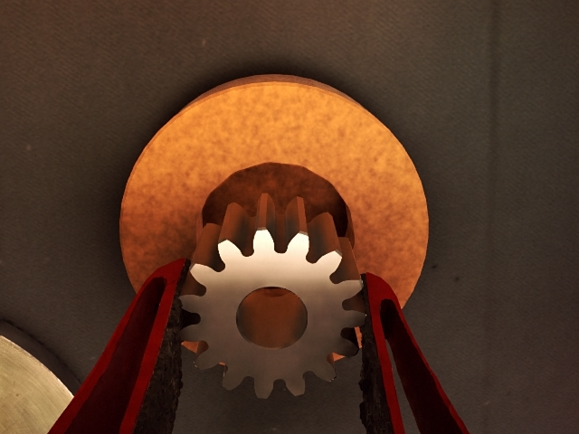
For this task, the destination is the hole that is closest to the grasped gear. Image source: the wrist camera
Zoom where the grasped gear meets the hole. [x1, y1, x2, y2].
[180, 120, 450, 390]
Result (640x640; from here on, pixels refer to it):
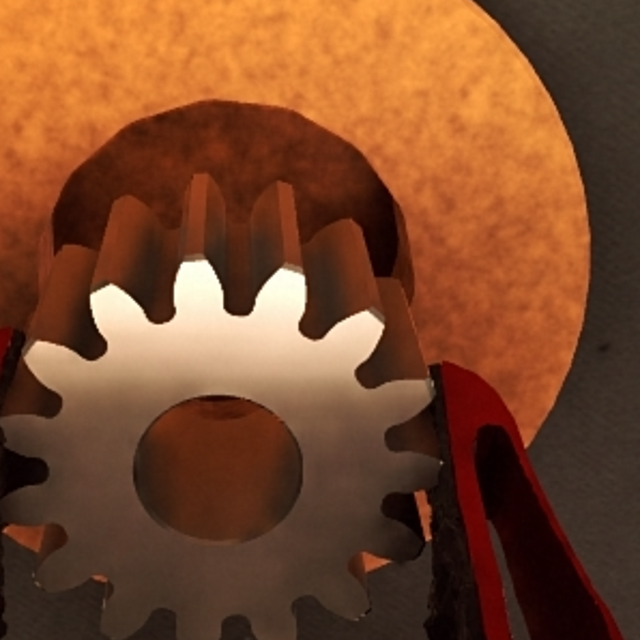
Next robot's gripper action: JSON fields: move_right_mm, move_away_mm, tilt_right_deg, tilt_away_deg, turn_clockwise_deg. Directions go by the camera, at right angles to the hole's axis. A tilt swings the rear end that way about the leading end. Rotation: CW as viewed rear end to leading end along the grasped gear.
{"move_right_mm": 0.8, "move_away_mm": -3.3, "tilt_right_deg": 1, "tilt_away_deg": -1, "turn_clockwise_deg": 0}
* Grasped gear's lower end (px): (220, 356)
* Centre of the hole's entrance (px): (226, 284)
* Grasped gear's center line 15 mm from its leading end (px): (219, 419)
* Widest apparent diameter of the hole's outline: 377 px
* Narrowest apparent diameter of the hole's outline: 351 px
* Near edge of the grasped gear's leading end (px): (217, 171)
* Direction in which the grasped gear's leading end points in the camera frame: [-0.02, -0.33, 0.94]
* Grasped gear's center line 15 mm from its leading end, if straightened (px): (221, 417)
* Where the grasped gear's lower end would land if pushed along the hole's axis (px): (220, 311)
